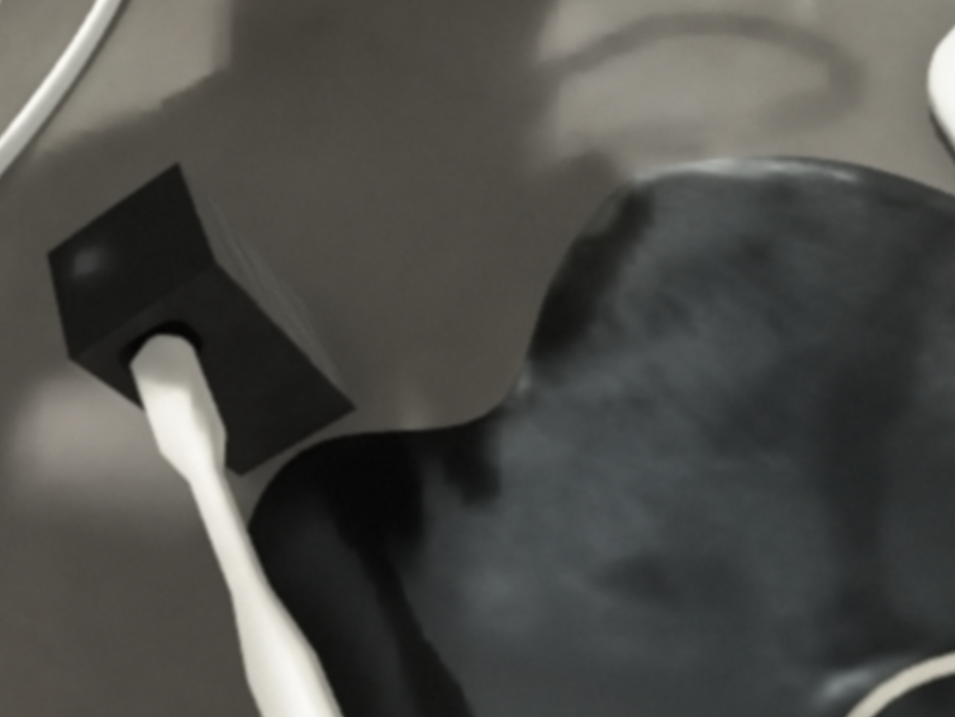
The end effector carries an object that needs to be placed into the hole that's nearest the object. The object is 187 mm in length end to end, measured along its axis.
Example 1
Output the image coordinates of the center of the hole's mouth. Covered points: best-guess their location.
(160, 351)

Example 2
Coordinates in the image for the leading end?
(156, 343)

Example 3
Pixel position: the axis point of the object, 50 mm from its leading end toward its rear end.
(239, 563)

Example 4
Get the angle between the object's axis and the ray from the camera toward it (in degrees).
54°

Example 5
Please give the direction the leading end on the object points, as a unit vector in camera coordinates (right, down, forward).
[-0.40, -0.83, 0.38]

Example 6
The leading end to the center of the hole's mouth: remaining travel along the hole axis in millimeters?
2.3 mm

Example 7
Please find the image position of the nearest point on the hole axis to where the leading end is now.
(163, 359)

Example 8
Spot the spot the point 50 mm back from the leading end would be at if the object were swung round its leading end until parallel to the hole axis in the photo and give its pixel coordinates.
(227, 559)

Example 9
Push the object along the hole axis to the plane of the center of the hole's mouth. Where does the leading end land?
(154, 334)

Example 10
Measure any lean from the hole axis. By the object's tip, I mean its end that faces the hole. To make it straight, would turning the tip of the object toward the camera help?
No

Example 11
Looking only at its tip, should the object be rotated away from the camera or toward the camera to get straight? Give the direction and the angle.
Away from the camera, 4°

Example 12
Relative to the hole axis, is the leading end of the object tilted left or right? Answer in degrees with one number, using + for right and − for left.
-2

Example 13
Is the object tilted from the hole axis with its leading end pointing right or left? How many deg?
left, 2°

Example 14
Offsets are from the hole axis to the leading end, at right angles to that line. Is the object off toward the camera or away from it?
toward

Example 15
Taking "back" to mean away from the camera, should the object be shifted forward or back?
back
